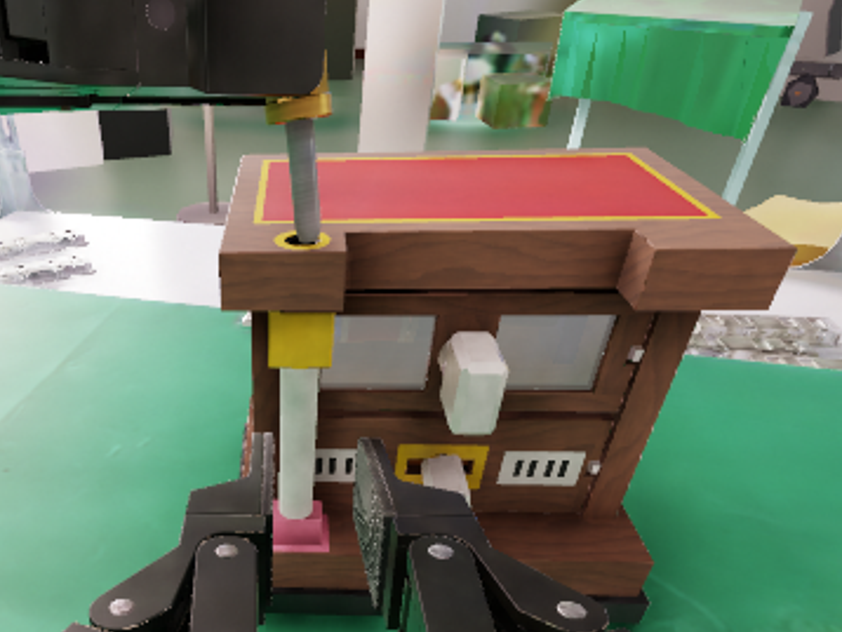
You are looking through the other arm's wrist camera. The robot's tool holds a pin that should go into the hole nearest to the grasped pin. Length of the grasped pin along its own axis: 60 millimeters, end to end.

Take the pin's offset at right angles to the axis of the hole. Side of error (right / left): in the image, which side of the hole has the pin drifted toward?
Right
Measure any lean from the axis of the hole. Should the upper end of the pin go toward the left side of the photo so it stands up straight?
No
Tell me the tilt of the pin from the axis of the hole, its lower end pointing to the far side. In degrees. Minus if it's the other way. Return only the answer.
-11.8
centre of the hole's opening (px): (302, 239)
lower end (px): (309, 241)
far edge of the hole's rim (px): (302, 234)
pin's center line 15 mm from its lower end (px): (303, 167)
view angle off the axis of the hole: 71.5°
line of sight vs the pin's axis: 83.2°
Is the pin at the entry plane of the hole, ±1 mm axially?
yes
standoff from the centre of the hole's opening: 1 mm
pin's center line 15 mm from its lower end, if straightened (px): (312, 169)
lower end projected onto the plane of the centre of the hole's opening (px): (309, 246)
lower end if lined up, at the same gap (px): (302, 235)
